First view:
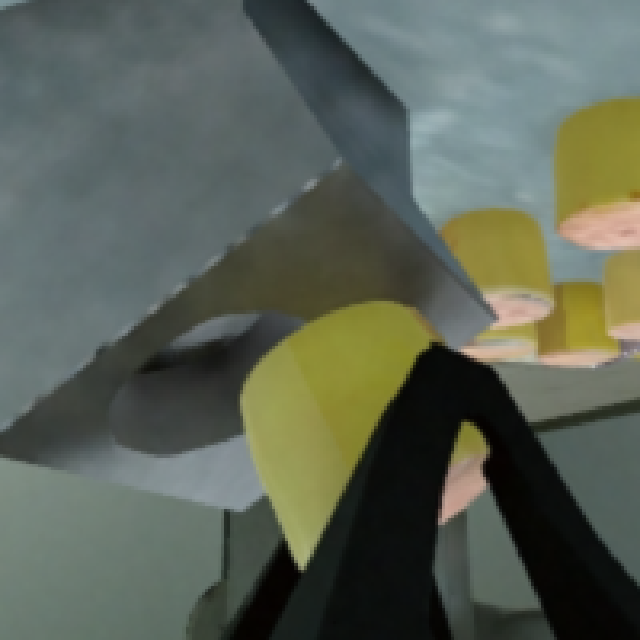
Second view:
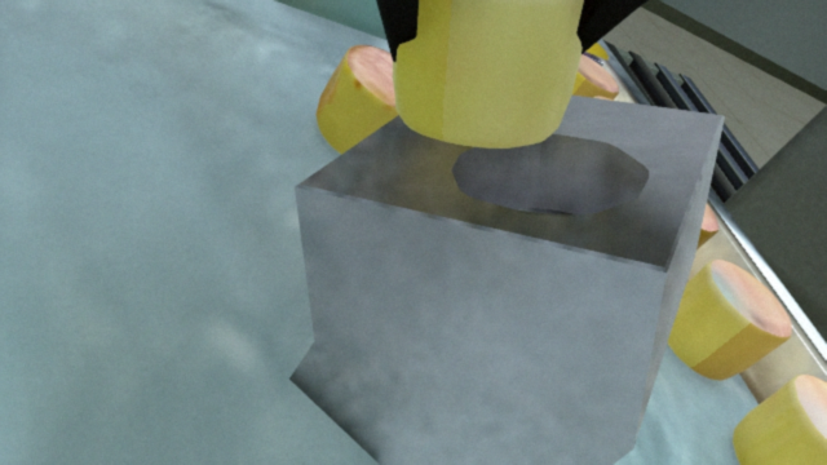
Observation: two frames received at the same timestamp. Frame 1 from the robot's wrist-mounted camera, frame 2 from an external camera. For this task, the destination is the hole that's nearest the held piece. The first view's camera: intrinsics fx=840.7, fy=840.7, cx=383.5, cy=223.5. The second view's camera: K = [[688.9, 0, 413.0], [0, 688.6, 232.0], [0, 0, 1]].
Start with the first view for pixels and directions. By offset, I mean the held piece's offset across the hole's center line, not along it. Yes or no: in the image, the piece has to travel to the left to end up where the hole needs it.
Yes
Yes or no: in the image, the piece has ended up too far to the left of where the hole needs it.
No
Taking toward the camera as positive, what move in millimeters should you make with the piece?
-1 mm
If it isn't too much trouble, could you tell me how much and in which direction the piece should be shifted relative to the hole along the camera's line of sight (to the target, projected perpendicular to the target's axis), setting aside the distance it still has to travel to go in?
1 mm away from the camera
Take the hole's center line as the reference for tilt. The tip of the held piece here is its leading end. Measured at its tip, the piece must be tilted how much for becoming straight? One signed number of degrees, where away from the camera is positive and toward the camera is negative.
+7°
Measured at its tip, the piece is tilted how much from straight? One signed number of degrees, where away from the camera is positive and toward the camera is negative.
-7°
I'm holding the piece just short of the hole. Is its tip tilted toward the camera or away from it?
Toward the camera.
